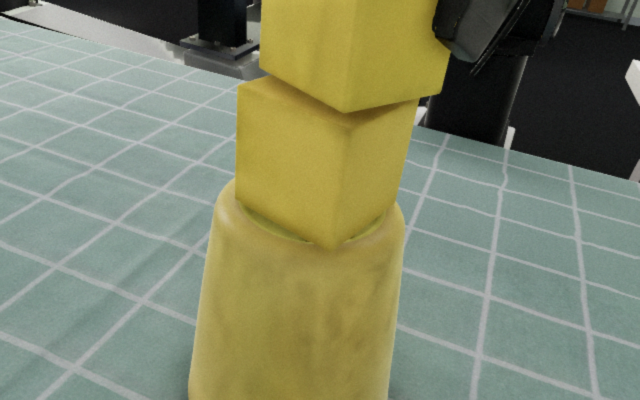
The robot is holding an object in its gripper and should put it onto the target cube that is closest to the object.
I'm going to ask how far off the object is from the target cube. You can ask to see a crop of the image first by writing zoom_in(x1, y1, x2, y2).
zoom_in(110, 0, 460, 350)
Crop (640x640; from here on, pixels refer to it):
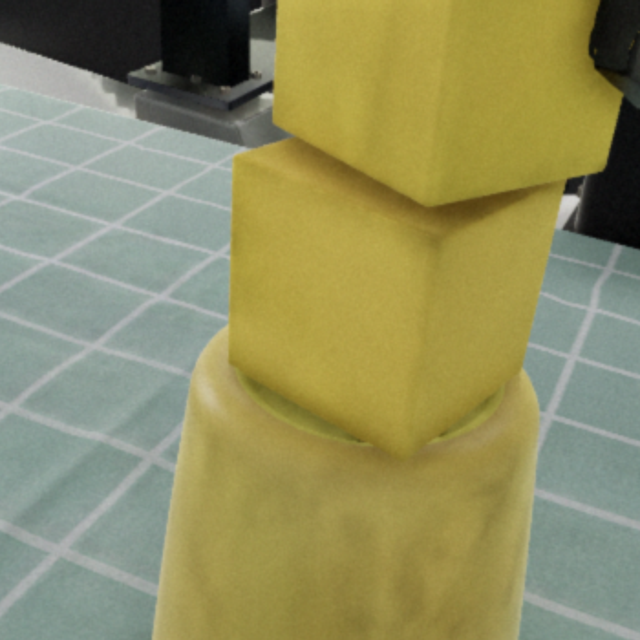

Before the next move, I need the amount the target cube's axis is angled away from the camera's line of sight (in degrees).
70°

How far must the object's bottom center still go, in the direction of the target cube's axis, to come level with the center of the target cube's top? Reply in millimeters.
1.6 mm

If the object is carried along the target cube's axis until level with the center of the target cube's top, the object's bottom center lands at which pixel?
(435, 159)

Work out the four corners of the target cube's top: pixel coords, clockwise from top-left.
(228, 152), (380, 108), (571, 174), (439, 241)

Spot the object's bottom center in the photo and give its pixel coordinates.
(436, 148)

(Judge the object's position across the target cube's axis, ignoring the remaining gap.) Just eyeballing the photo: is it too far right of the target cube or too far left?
It's too far right.

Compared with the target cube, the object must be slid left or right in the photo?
Left

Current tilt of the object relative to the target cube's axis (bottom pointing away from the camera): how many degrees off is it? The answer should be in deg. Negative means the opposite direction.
-2

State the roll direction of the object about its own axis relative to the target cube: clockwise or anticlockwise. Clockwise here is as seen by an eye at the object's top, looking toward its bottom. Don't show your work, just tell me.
clockwise

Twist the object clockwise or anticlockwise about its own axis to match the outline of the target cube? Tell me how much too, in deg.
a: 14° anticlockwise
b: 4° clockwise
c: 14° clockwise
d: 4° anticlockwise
a

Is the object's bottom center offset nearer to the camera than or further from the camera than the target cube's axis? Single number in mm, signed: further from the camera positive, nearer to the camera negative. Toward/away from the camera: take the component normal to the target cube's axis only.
3.7

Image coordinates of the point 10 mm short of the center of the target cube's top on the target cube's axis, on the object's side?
(414, 93)

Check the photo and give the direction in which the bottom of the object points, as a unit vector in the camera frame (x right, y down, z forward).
[-0.11, 0.85, 0.52]

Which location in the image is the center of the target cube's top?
(405, 164)

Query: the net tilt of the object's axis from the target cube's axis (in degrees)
2°

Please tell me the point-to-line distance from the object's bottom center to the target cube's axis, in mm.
5.5 mm
